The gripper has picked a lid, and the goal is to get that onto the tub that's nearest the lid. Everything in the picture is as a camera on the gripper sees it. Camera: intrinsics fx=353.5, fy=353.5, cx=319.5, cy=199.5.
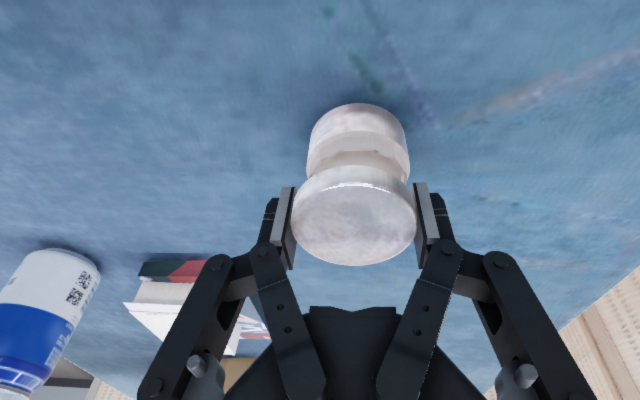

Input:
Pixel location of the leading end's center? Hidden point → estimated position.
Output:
[353, 210]
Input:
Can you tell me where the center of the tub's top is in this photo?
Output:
[357, 185]
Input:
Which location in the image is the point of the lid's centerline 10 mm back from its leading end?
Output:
[353, 226]
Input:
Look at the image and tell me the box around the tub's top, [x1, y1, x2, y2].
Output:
[308, 147, 407, 216]
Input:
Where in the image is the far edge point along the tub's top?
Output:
[357, 216]
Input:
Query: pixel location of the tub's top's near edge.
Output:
[357, 147]
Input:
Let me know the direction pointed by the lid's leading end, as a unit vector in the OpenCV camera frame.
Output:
[0.07, -0.70, 0.71]
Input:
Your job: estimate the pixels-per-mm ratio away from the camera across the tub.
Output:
1.3
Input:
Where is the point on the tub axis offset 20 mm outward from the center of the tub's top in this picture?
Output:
[358, 214]
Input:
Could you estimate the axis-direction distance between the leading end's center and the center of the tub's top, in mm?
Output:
20.0 mm
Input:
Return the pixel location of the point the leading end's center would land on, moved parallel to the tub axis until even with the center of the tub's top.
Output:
[353, 181]
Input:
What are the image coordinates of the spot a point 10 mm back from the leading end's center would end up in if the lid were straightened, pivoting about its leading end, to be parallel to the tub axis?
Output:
[353, 226]
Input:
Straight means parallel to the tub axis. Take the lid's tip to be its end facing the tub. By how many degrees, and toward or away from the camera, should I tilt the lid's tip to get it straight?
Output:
3 degrees, toward the camera.
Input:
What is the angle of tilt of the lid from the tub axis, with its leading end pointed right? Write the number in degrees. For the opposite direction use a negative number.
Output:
0
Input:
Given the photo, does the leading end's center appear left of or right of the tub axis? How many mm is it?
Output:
Left, 2.4 mm
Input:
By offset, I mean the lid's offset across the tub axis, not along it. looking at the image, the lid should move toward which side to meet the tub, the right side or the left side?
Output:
the right side
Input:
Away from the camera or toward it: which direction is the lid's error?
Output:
Toward the camera.
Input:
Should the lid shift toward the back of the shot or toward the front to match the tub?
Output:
Toward the back
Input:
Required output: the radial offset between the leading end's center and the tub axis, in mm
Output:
4.0 mm
